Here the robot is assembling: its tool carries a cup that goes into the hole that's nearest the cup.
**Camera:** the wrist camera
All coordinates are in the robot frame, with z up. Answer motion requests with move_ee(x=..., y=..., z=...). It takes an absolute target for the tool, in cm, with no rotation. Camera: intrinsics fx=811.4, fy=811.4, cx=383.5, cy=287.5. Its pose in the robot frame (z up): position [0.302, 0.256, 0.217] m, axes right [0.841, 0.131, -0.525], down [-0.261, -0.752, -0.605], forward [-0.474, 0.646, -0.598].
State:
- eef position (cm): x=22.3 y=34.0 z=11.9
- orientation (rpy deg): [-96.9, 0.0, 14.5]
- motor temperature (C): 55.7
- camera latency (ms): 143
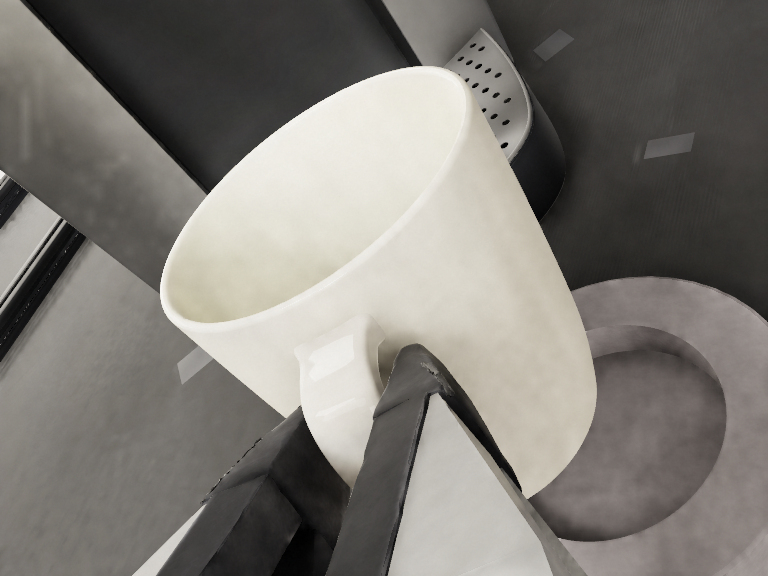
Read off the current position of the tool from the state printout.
x=22.3 y=34.0 z=11.9

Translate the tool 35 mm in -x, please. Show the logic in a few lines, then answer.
Now at x=22.3 y=34.0 z=11.9
Move by x=-3.5 y=0.0 z=0.0
x: 22.3 - 3.5 = 18.8
y: 34.0 + 0.0 = 34.0
z: 11.9 + 0.0 = 11.9
Answer: move_ee(x=18.8, y=34.0, z=11.9)

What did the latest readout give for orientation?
[-96.9, 0.0, 14.5]
